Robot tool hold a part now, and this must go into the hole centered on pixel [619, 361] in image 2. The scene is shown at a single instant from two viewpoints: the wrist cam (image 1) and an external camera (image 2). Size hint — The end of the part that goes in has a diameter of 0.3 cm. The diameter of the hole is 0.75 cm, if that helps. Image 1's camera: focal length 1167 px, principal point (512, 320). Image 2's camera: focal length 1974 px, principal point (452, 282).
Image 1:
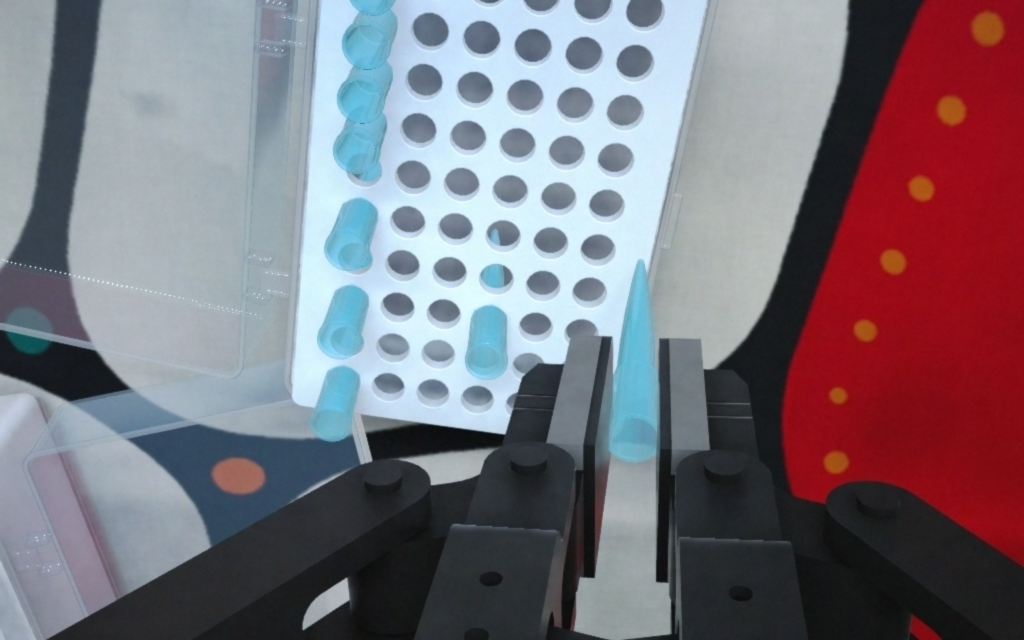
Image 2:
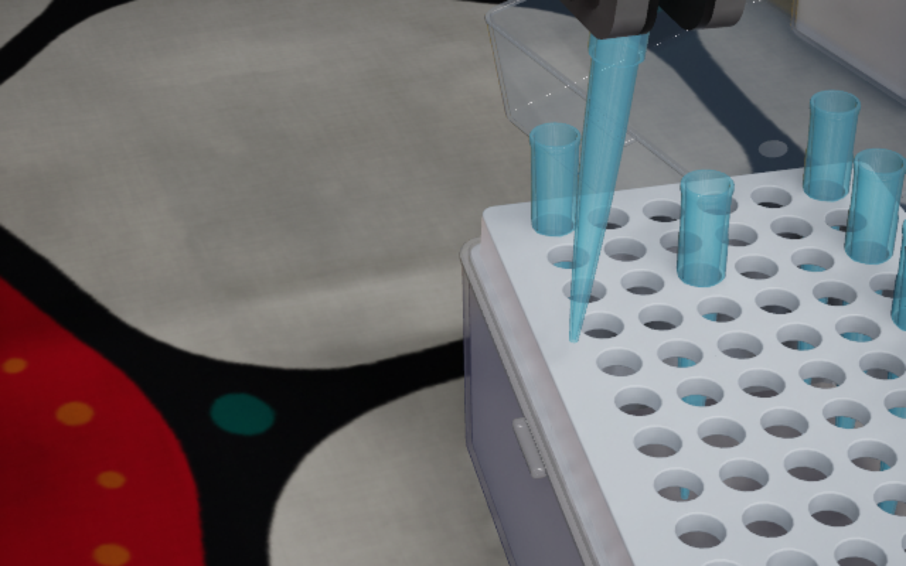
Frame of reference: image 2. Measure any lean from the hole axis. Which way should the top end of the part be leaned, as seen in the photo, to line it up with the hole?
Left
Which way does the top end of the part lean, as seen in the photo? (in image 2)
Right
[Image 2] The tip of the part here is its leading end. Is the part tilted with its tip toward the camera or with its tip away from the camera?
It's tilted 3° with its tip toward the camera.
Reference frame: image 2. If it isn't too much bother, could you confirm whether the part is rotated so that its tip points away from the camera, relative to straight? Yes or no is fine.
No
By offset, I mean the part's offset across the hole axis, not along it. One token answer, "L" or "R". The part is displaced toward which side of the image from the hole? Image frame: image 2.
L
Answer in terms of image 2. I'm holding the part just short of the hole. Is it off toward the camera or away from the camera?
It's off toward the camera.
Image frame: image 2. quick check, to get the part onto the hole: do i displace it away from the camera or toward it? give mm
away from the camera, 4.5 mm
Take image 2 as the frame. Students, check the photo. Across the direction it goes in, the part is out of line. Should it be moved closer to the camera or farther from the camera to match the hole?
Farther
